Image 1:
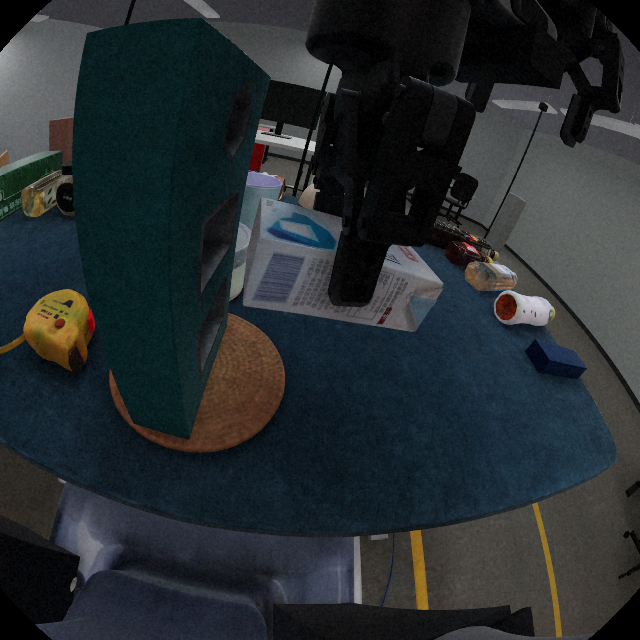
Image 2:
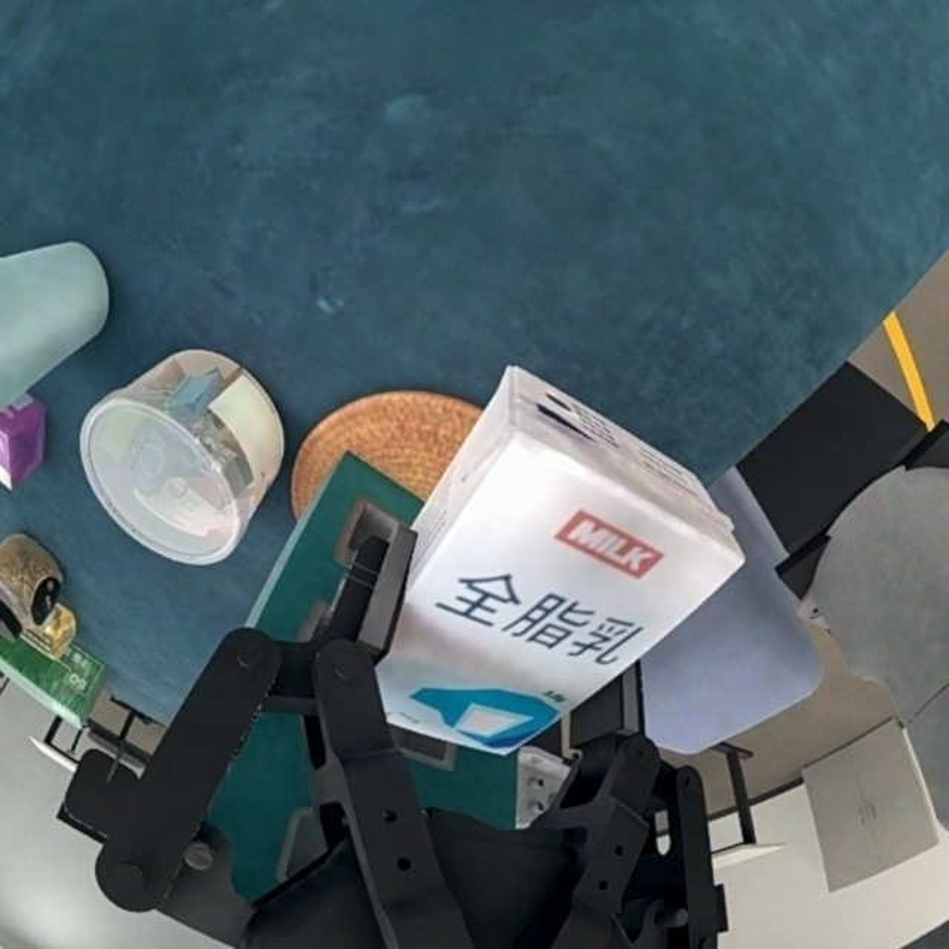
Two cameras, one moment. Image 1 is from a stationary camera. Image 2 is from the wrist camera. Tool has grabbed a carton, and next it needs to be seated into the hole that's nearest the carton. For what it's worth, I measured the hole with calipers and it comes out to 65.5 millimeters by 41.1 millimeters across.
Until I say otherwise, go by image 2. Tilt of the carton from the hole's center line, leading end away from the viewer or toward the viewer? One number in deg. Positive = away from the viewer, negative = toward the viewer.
3.7

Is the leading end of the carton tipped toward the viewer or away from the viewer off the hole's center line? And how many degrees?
3.7° away

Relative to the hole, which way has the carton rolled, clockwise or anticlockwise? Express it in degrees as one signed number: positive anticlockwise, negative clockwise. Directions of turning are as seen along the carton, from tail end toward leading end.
-0.8

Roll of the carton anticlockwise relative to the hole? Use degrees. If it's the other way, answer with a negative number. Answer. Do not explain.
-0.8

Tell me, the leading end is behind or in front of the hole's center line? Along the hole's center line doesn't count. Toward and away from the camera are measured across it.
Behind

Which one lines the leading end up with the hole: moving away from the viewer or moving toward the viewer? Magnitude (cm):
0.32 cm toward
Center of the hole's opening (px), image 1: (220, 236)
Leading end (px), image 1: (251, 244)
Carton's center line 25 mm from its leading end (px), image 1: (293, 253)
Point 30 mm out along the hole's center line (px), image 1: (268, 246)
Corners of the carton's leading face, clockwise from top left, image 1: (260, 196), (259, 234), (242, 306), (246, 251)
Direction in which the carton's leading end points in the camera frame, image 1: [-0.93, -0.14, -0.34]
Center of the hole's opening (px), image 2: (382, 688)
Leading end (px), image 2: (429, 686)
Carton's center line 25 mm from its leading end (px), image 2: (463, 651)
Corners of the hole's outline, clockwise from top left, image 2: (322, 608), (455, 677), (444, 763), (289, 697)
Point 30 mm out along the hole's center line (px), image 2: (426, 661)
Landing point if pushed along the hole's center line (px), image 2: (399, 703)
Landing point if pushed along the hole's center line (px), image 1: (216, 237)

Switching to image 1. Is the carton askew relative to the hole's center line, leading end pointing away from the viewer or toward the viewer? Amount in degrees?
10.6° toward
